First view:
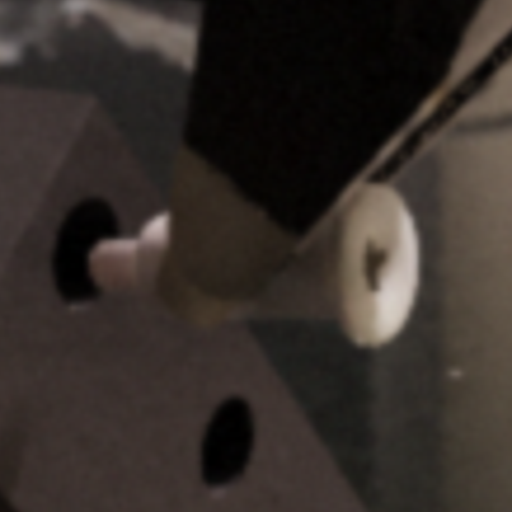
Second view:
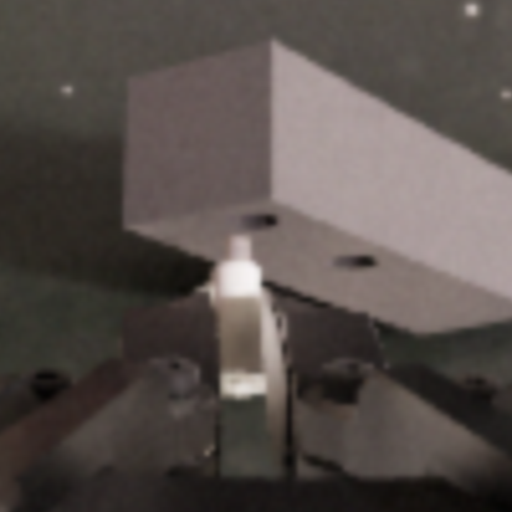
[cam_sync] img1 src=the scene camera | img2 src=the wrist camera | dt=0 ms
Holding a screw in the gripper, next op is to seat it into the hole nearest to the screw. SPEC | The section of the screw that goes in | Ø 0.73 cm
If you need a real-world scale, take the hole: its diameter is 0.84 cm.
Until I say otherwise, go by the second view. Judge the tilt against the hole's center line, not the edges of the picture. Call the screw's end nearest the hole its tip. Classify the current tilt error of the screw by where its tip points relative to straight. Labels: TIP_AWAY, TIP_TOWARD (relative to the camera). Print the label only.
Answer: TIP_AWAY
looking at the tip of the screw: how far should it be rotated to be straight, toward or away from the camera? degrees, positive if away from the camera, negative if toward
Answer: -8°
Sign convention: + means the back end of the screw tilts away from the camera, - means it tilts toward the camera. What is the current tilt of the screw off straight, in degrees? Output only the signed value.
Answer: -8
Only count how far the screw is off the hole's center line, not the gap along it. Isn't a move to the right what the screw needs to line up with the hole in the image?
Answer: Yes
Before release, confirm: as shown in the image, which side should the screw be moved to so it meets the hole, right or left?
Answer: Right
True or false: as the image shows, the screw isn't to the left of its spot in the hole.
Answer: False
